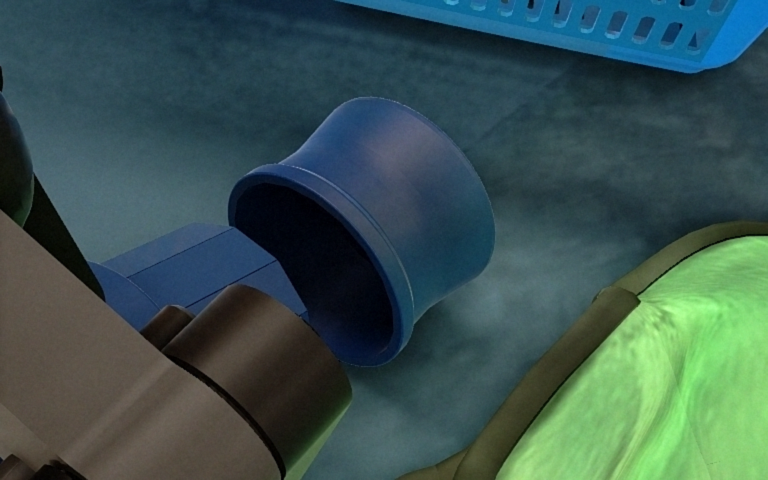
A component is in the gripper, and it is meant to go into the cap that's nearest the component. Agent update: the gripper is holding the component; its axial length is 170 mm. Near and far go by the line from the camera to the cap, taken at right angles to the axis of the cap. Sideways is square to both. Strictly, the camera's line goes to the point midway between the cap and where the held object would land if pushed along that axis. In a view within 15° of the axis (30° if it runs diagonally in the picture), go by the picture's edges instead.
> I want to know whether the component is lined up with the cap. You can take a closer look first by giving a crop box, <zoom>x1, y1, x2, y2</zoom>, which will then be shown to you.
<zoom>60, 50, 490, 480</zoom>
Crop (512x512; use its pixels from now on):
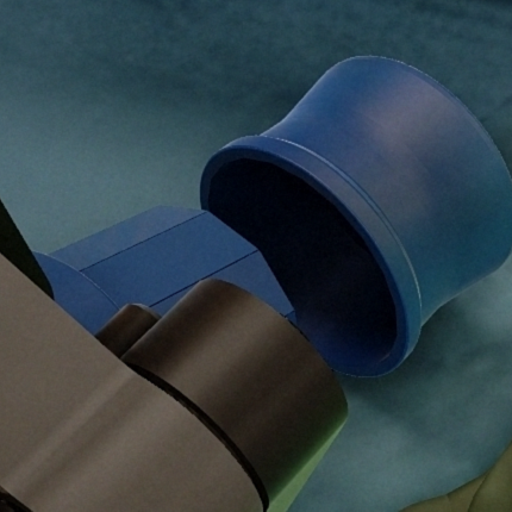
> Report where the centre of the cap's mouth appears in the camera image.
(299, 266)
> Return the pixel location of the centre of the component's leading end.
(203, 325)
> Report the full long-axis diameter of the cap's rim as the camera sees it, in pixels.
252
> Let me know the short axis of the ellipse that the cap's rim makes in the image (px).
123
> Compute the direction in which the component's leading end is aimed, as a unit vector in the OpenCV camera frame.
[0.57, -0.32, 0.76]
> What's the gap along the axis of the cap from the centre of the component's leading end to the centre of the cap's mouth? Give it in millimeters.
20 mm
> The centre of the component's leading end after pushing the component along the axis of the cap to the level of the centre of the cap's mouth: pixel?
(286, 256)
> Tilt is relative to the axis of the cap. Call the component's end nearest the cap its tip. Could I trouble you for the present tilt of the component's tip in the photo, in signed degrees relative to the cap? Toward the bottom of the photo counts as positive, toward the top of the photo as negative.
+8°
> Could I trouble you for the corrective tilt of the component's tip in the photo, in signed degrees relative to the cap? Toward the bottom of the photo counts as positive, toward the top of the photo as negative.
-8°
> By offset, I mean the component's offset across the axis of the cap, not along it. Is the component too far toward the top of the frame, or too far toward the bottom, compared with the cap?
Too far toward the top
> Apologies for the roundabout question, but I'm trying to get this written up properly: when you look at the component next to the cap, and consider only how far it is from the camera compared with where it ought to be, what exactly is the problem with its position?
It's too far from the camera
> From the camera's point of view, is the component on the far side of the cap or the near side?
The far side
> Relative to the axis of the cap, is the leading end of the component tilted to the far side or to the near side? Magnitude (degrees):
16 degrees to the far side
